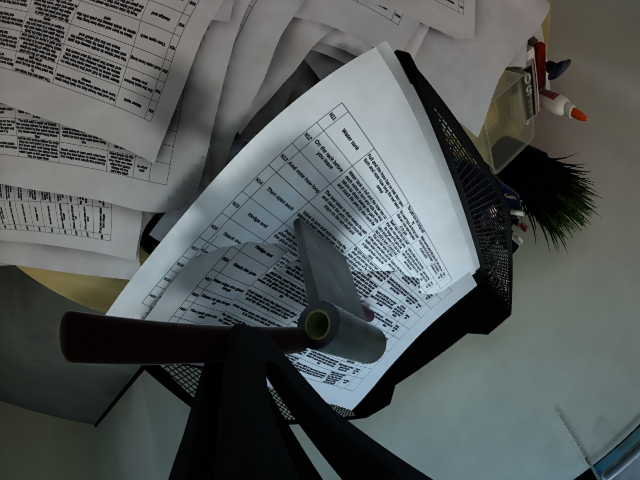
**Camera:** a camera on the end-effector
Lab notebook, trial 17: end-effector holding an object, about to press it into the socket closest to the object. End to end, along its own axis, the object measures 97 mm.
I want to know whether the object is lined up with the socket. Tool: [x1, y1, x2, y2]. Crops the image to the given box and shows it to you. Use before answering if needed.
[260, 280, 360, 380]
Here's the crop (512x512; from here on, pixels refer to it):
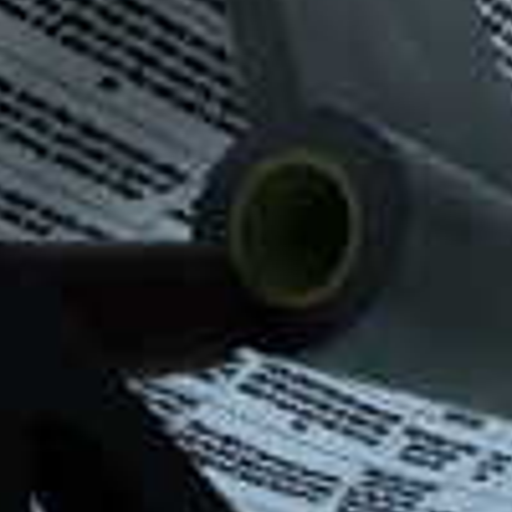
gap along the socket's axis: 1.1 mm
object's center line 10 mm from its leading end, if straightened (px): (129, 280)
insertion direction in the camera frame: [0.55, 0.45, 0.71]
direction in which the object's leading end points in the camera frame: [0.46, 0.24, 0.85]

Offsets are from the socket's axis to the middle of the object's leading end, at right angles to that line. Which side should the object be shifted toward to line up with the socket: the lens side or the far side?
the lens side

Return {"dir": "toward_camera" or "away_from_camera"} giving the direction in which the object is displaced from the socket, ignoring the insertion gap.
{"dir": "away_from_camera"}
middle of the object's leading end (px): (203, 304)

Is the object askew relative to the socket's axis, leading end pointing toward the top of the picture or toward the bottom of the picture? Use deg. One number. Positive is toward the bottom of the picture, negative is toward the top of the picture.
-11

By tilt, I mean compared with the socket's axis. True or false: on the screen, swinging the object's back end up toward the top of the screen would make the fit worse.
False
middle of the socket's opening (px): (293, 227)

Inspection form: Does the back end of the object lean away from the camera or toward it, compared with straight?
The back end leans 10° toward the camera.
